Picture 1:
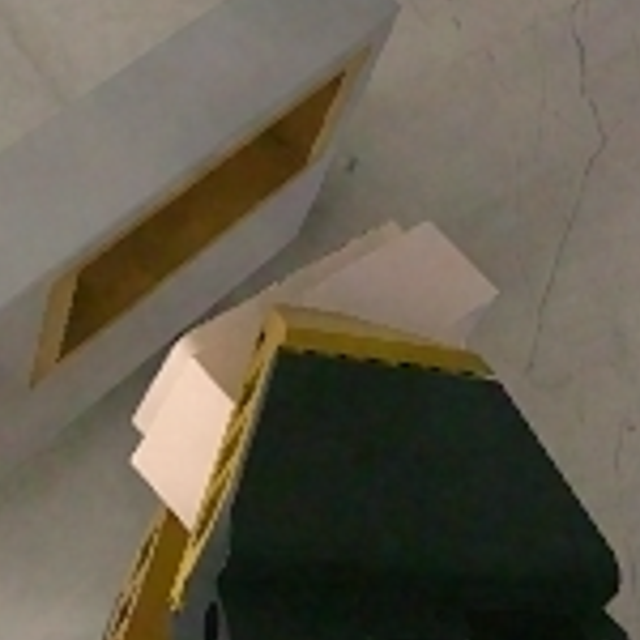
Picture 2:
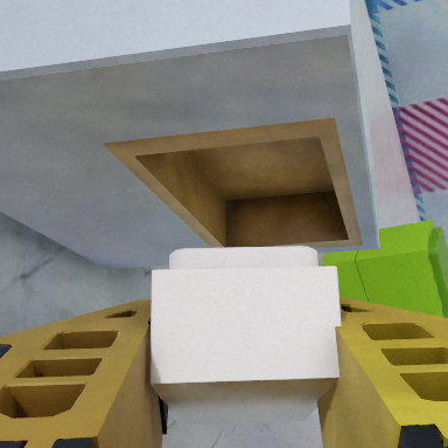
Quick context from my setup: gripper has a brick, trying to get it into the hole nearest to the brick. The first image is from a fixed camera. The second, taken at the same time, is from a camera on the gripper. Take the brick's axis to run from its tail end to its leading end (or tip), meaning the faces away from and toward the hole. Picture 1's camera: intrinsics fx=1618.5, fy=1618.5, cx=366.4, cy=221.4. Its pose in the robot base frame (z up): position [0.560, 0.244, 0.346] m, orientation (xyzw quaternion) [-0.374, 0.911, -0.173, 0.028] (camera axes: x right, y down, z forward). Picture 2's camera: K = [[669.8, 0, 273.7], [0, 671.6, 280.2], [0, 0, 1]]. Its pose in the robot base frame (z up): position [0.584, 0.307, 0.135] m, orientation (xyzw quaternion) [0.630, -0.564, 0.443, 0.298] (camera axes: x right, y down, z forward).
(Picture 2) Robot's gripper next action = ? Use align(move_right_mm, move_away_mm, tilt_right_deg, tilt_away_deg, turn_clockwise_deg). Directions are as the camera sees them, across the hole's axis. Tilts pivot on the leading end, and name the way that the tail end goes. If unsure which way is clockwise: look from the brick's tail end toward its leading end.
align(4.8, 2.9, -1, 5, -14)
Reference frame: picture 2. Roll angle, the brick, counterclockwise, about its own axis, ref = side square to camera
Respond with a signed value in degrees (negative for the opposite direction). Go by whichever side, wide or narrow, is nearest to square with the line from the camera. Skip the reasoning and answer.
-1.2
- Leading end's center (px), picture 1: [267, 316]
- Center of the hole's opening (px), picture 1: [204, 213]
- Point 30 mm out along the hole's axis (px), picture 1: [322, 326]
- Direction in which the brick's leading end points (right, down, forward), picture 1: [-0.67, -0.70, 0.25]
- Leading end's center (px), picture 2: [242, 294]
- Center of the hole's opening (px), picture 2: [261, 205]
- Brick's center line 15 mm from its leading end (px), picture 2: [244, 363]
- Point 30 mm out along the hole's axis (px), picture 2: [265, 336]
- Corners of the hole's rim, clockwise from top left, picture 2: [134, 156], [319, 136], [349, 239], [225, 249]
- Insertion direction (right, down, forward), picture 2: [-0.03, -0.97, 0.22]
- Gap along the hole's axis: 2.12 cm
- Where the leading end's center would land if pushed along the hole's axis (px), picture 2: [240, 201]
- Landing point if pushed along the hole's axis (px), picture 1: [185, 236]
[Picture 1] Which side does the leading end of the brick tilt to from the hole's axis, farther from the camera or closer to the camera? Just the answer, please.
Farther
